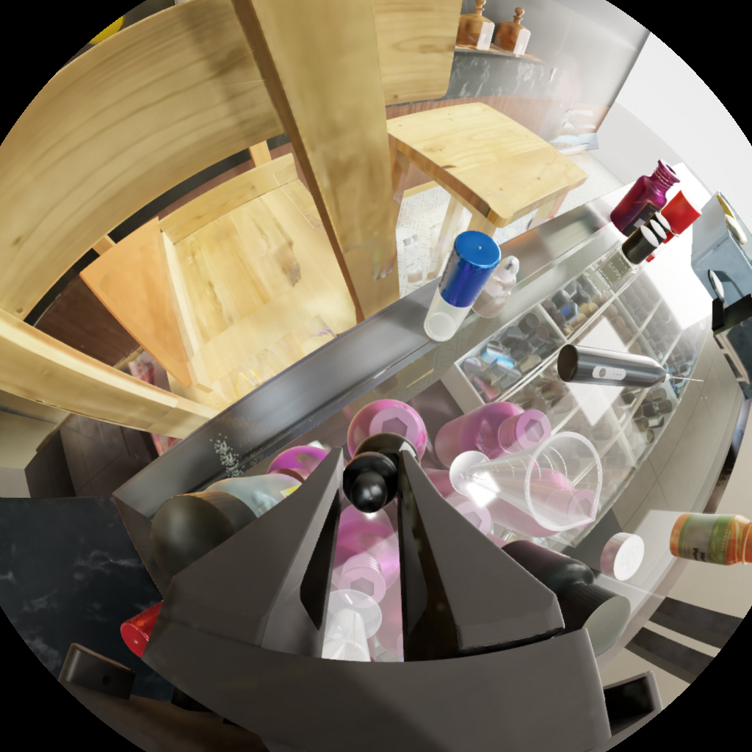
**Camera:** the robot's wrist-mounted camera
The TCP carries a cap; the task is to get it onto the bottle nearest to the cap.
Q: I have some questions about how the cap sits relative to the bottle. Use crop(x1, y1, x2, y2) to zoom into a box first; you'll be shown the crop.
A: crop(290, 420, 420, 550)
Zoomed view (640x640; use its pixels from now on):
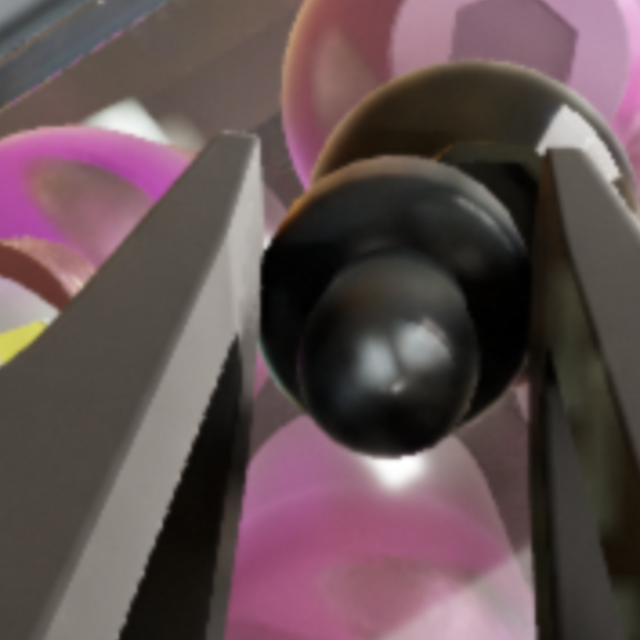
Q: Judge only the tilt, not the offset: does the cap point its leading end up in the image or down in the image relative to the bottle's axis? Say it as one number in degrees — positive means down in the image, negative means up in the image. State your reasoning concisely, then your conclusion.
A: Leading end at (398, 282)
30 mm back along its center line: (387, 374)
If it were straight, that would be at (400, 311)
The difference has a component of 63.5 px down in the image
At about 15.23 px/mm, that's 63.5 / 15.23 = 4.2 mm
Its rear end leans asin(4.2 / 30) = 8° that way, so its leading end points up in the image
=> -8
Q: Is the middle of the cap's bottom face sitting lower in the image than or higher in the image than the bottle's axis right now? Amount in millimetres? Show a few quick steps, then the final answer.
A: Leading end at (398, 282), bottle at (490, 234)
Gap along the axis ≈ 4.0 mm
Pushed straight on, it lands at (397, 279)
Its miss has a component of 44.5 px down in the image
Scale that way ≈ 11.38 px/mm
Offset = 44.5 / 11.38 = 3.9 mm
=> 3.9 mm lower
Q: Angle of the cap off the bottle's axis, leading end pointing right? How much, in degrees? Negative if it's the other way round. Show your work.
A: Leading end at (398, 282)
30 mm back along its center line: (387, 374)
If it were straight, that would be at (400, 311)
The difference has a component of 13.0 px left
At about 15.67 px/mm, that's 13.0 / 15.67 = 0.8 mm
Its rear end leans asin(0.8 / 30) = 2° that way, so its leading end points right
=> 2
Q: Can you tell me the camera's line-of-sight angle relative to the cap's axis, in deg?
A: 12
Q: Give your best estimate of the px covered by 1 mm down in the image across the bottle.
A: 11.4
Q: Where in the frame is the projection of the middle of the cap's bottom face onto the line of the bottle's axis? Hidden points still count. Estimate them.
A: (493, 236)
